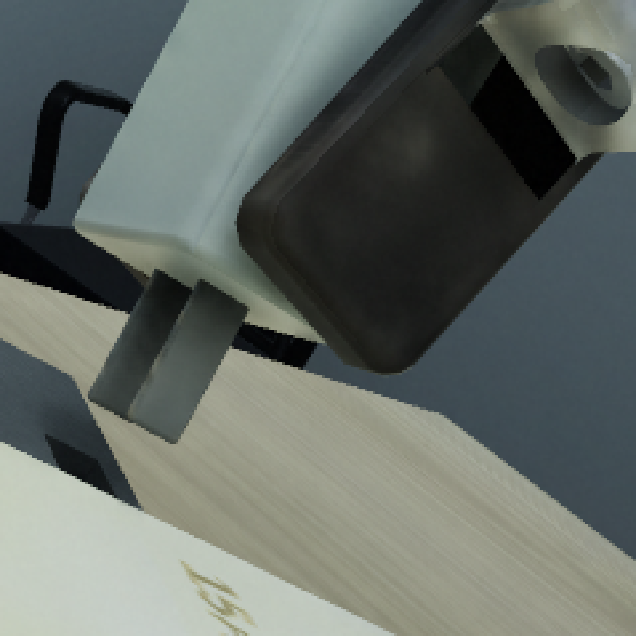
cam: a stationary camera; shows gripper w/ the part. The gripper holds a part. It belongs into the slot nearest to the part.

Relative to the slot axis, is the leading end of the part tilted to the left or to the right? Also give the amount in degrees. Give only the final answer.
5° right

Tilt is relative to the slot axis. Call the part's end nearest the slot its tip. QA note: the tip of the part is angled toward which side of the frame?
Right
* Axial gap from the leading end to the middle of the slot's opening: 7.6 mm
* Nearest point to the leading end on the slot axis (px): (122, 416)
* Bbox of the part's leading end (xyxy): [83, 398, 177, 447]

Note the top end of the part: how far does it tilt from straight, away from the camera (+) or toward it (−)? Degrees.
14°

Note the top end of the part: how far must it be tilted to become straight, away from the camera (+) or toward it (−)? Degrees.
-14°
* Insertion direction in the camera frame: [-0.52, 0.79, 0.31]

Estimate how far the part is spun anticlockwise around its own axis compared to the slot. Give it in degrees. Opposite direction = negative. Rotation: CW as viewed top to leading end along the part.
-1
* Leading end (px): (129, 421)
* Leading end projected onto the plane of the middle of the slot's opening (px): (90, 480)
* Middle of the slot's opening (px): (84, 475)
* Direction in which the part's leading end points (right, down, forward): [-0.48, 0.88, 0.08]

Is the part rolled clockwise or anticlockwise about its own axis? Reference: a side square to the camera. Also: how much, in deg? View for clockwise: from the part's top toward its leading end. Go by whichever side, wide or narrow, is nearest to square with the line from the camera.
22° anticlockwise
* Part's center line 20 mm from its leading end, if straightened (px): (235, 259)
